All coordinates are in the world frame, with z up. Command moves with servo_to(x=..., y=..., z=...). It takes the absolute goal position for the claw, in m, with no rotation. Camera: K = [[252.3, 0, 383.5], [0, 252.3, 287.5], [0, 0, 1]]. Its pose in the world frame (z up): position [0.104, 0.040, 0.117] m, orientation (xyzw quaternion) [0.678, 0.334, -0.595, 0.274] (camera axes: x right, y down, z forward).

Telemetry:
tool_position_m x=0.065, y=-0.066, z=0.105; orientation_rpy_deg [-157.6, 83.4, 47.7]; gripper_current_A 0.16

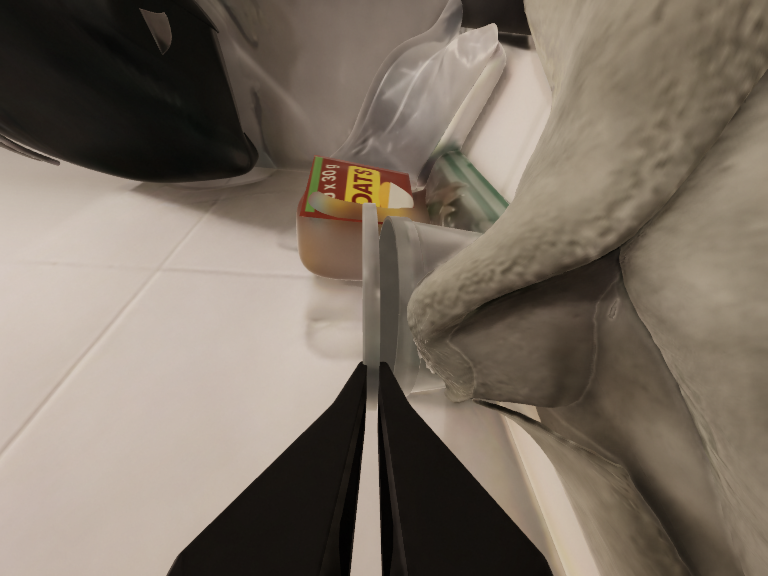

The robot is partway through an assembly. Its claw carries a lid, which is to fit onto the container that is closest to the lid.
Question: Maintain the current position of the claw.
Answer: servo_to(x=0.065, y=-0.066, z=0.105)
